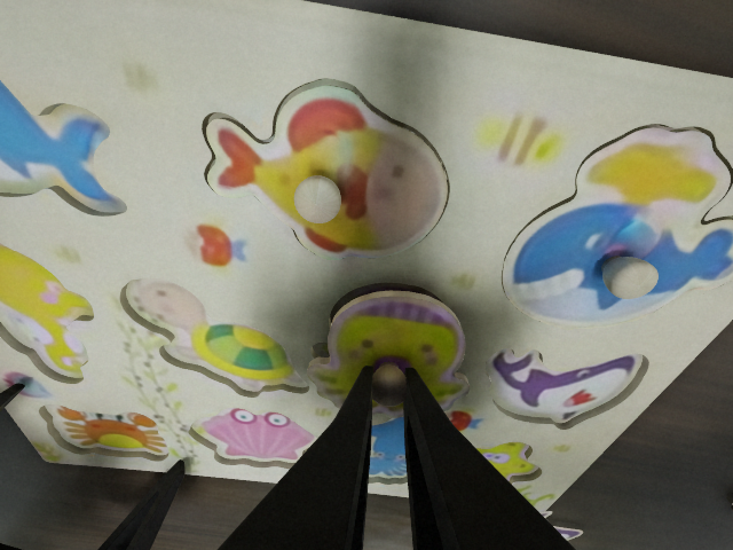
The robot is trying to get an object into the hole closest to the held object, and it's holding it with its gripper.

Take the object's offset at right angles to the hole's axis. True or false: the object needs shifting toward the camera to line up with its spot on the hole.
False

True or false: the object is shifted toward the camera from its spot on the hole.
True

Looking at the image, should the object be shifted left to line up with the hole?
Yes

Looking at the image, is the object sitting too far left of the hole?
No

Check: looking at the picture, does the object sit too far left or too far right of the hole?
Too far right

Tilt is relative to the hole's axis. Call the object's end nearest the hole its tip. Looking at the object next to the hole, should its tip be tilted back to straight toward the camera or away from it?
Its tip should be tilted back toward the camera.

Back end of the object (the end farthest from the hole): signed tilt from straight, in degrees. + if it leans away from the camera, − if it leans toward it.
-3.3°

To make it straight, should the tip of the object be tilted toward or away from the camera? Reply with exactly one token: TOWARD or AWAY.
TOWARD
